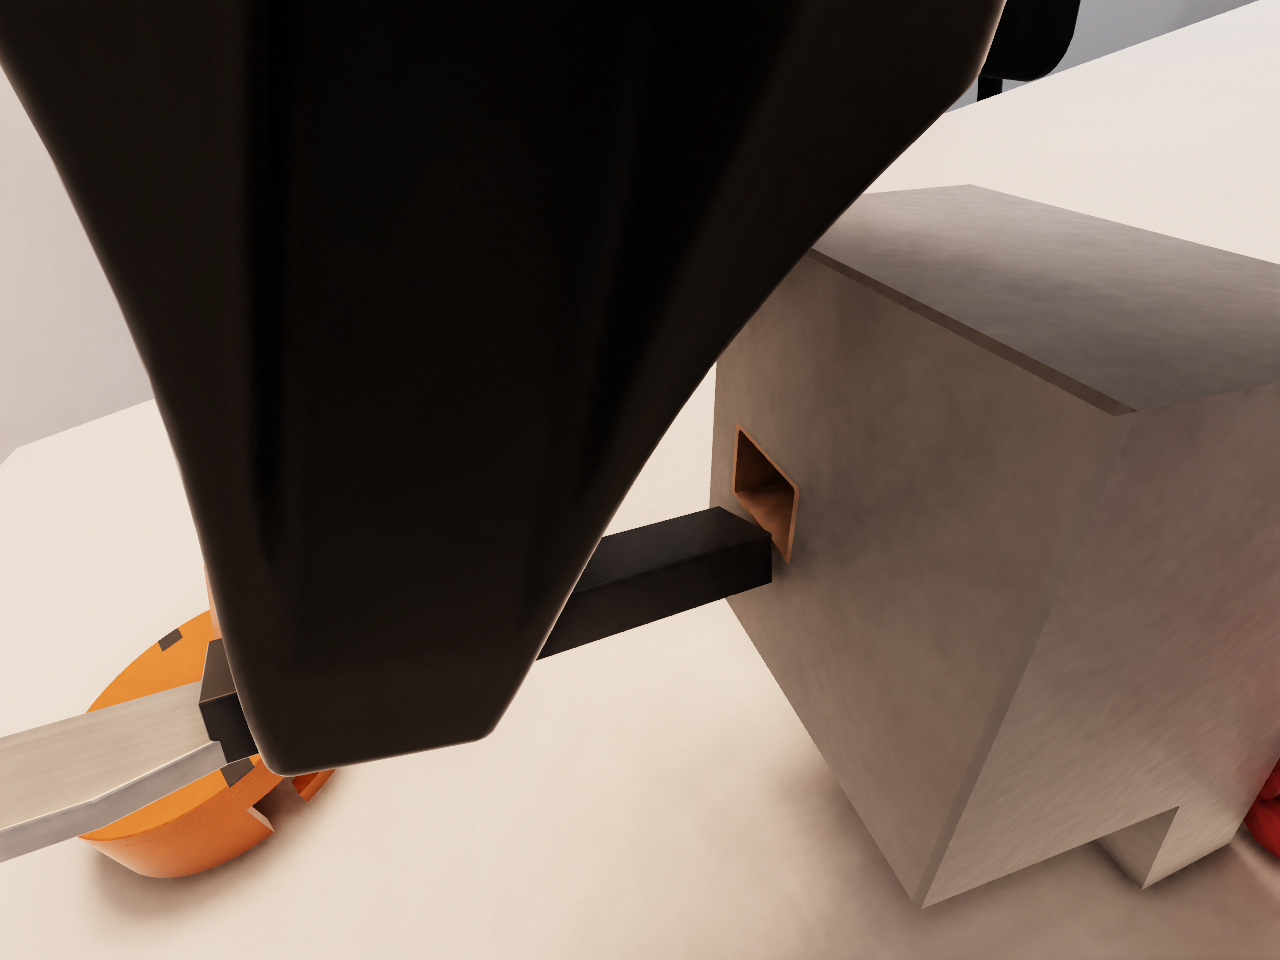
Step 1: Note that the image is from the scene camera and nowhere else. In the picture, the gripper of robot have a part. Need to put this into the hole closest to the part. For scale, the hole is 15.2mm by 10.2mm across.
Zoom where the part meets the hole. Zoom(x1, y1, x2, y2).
zoom(490, 400, 840, 750)
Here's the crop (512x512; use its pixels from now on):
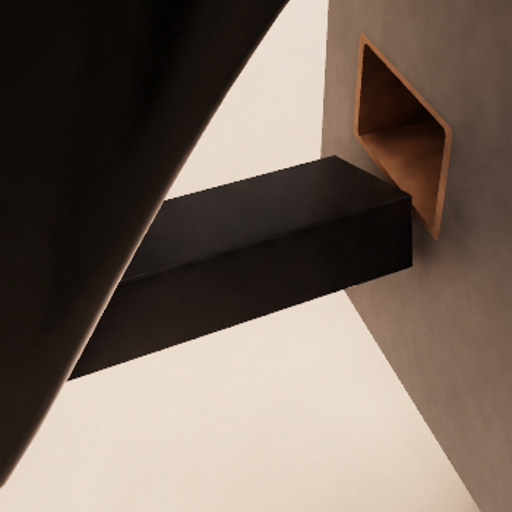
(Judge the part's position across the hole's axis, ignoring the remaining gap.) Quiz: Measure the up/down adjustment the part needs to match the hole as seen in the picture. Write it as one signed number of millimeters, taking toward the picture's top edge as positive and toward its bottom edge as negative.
+6.1 mm
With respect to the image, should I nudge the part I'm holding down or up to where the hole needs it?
up
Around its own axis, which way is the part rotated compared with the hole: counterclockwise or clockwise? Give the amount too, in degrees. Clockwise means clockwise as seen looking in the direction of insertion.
counterclockwise, 14.8°
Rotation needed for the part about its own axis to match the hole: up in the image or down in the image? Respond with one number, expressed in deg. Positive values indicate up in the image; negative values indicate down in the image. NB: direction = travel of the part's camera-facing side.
-14.8
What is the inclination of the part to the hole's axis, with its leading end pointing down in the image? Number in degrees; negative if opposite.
-2.9
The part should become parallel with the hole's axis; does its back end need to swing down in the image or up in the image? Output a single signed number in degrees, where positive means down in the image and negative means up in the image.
-2.9
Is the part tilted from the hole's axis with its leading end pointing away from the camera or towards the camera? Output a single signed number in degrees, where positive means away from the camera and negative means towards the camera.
+10.0
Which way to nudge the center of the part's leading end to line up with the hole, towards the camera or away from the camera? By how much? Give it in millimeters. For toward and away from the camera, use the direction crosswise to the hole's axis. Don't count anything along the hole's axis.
towards, 5.2 mm
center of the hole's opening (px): (397, 132)
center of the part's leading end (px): (373, 208)
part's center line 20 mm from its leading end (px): (175, 267)
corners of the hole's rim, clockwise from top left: (364, 40), (446, 130), (433, 230), (357, 133)
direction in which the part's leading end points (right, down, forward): [0.89, -0.21, 0.42]
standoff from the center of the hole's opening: 1.7 mm
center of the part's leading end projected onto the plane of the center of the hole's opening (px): (389, 204)
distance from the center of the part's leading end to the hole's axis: 8.0 mm
